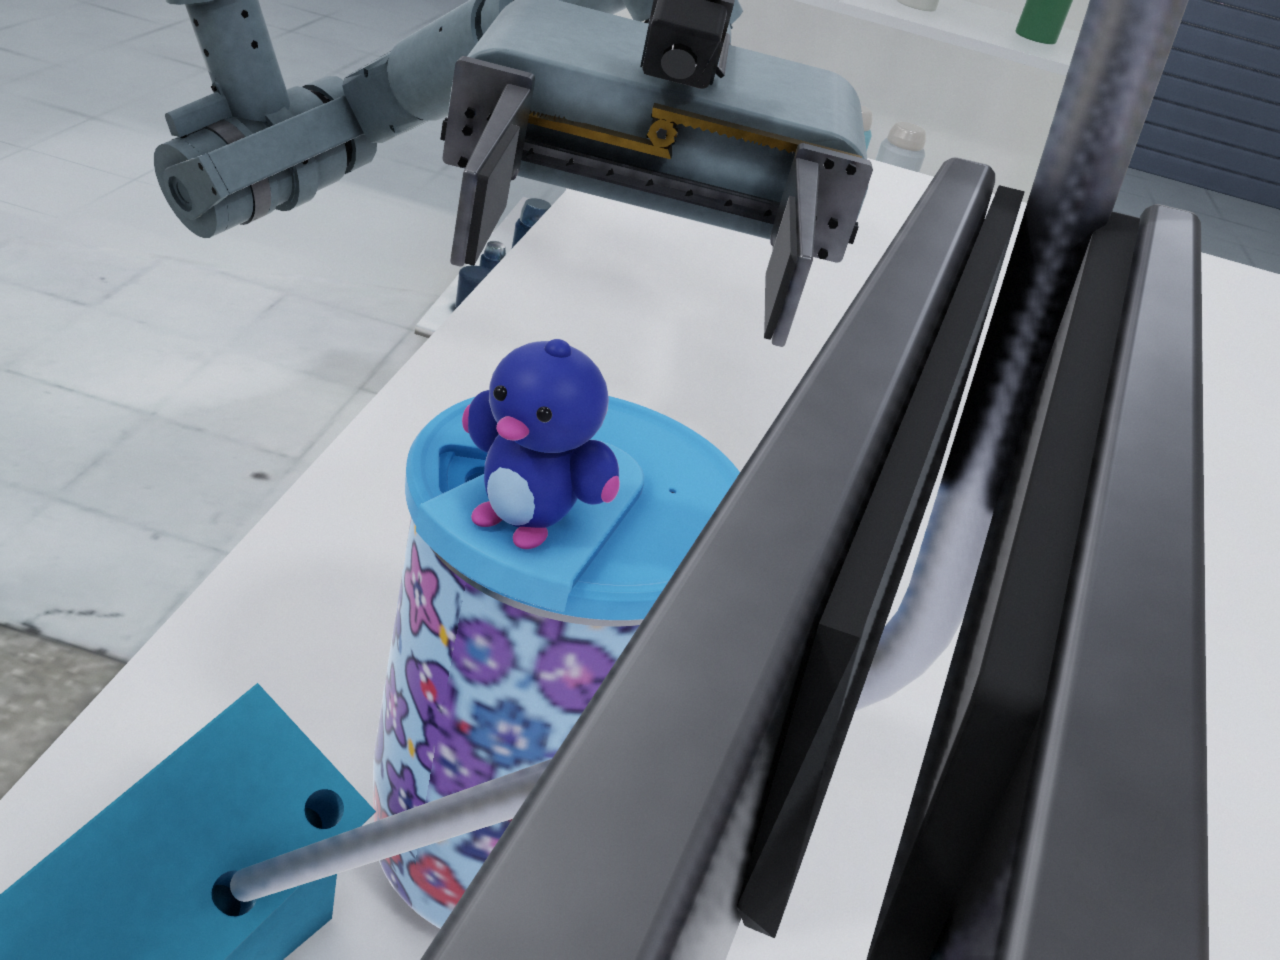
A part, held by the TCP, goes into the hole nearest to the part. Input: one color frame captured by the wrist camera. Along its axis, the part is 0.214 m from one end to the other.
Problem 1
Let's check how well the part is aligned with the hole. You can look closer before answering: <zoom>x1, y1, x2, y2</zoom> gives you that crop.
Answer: <zoom>140, 810, 290, 960</zoom>
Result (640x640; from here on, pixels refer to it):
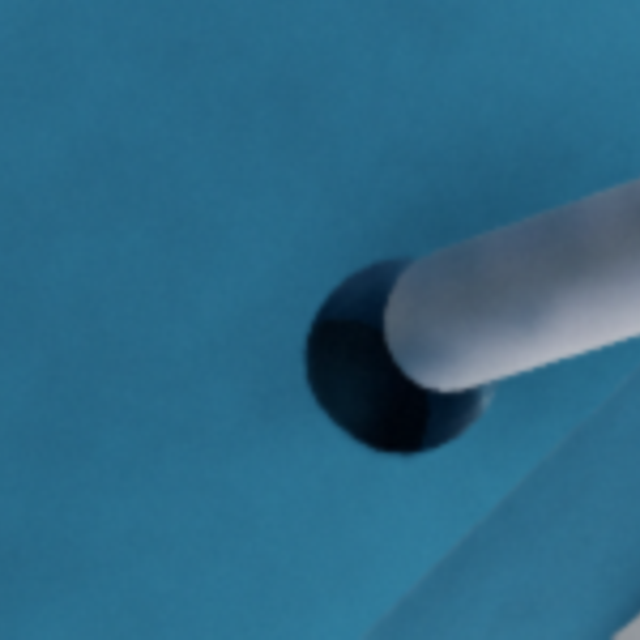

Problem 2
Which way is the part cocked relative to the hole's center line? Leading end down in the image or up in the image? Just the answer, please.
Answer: down

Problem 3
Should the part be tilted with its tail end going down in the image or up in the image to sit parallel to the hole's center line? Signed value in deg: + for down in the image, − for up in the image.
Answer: +2.9

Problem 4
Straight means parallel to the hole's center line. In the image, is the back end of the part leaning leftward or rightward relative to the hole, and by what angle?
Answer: Rightward, 13.2°

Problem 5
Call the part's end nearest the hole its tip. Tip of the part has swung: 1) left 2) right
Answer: 1

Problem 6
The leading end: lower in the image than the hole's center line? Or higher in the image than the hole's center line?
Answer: lower

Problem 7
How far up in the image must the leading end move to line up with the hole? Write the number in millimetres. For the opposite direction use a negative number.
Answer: +2

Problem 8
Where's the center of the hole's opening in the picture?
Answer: (405, 355)

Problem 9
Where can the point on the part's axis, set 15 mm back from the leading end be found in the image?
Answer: (597, 258)

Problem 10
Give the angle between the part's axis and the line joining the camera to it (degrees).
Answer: 24.4°

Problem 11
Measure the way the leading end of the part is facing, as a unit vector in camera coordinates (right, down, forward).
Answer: [-0.63, 0.40, 0.67]

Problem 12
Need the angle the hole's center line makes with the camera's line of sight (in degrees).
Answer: 11.3°

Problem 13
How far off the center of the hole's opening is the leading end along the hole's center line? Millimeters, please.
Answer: Hard to tell when looking along the axis: roughly 10 to 38 mm. A side view would settle it.

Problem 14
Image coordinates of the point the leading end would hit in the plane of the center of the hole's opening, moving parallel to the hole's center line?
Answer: (356, 394)
